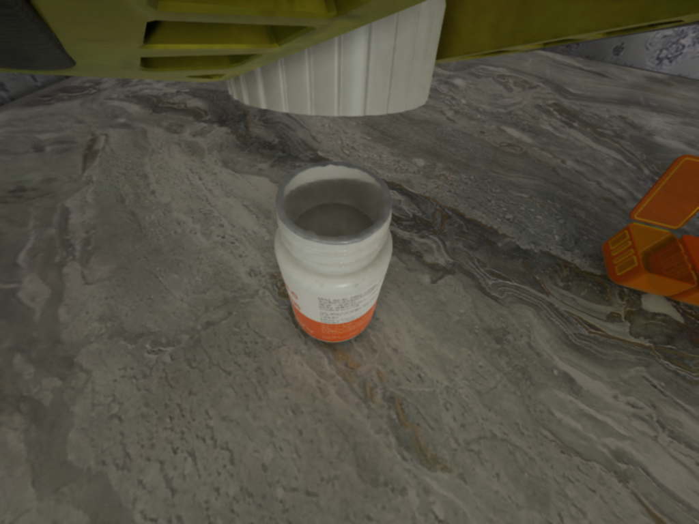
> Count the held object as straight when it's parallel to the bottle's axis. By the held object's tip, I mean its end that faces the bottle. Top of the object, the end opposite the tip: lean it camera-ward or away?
Camera-ward
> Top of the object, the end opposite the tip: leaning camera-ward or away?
Away
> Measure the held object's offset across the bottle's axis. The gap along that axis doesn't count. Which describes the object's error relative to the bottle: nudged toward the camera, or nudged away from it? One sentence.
It's nudged away from the camera.
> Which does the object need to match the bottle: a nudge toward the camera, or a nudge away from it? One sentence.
It needs a nudge toward the camera.
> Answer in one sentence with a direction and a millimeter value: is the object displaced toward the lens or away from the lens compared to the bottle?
It is displaced 2 mm away from the lens.
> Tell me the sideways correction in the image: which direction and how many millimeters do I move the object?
Right, 1 mm
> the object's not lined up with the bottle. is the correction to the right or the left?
to the right
